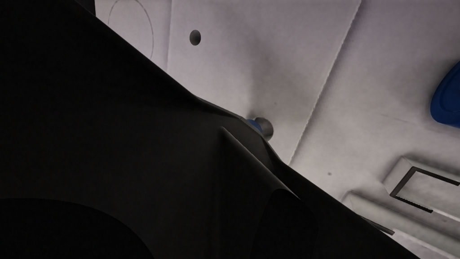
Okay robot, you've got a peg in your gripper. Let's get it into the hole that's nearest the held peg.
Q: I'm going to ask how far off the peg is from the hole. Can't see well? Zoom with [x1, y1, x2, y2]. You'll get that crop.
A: [230, 60, 330, 160]
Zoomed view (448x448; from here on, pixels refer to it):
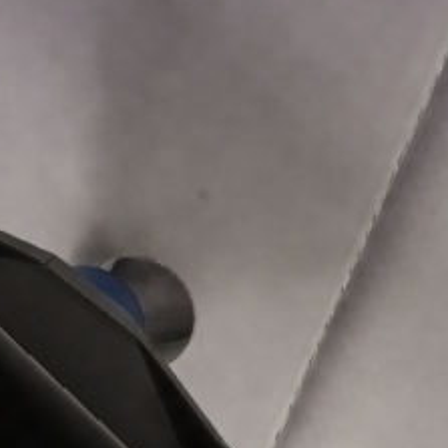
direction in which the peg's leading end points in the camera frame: [0.35, -0.19, 0.92]

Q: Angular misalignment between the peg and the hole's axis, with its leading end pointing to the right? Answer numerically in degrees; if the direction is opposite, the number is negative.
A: -6
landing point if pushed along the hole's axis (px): [107, 306]
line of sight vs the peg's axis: 18°

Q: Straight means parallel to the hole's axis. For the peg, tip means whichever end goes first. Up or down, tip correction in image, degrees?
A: Up 5°

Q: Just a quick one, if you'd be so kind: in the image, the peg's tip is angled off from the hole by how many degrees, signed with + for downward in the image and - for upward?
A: +5°
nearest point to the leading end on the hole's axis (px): [112, 334]

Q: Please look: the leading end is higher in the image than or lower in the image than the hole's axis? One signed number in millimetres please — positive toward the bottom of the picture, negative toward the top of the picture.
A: -1
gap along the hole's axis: 9 mm
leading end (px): [84, 325]
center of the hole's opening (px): [133, 315]
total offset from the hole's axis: 4 mm
